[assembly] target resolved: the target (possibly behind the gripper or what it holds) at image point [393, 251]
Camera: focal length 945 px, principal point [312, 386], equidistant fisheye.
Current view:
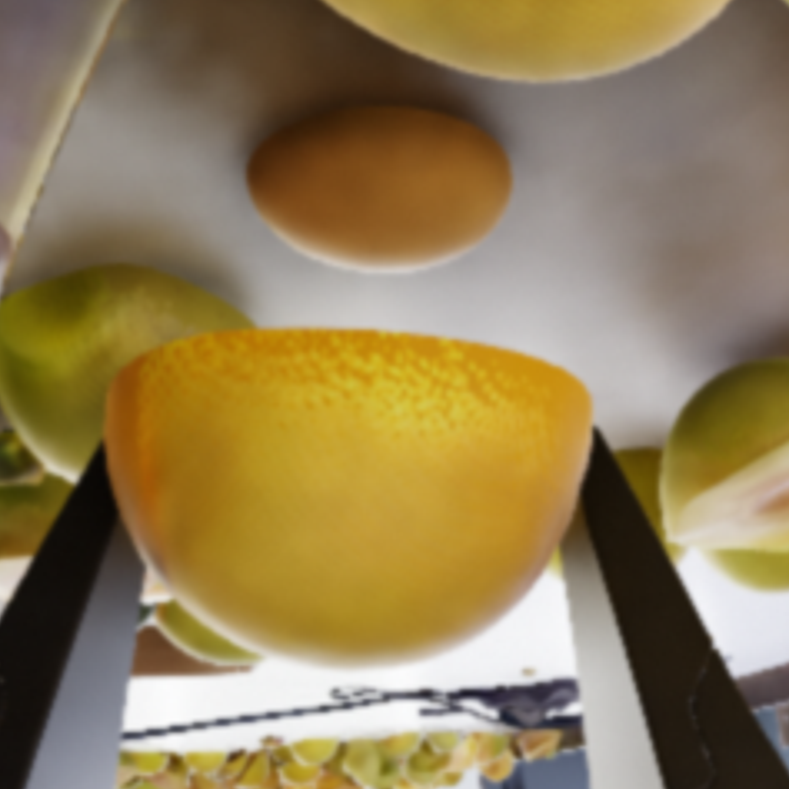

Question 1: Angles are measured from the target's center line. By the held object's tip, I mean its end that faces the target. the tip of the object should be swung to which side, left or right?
left
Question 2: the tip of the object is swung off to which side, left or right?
right
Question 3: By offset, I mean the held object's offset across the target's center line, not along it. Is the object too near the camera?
No
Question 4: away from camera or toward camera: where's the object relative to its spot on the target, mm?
away from camera, 9 mm
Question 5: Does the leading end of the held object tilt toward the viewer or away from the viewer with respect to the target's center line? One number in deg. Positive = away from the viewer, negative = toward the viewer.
0
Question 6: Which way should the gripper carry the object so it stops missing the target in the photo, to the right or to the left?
It should carry it to the right.
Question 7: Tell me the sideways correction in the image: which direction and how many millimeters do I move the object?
Right, 8 mm
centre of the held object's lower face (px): [352, 422]
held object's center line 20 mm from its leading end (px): [347, 568]
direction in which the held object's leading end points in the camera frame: [0.04, -0.91, 0.41]
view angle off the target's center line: 57°
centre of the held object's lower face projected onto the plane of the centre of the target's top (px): [338, 292]
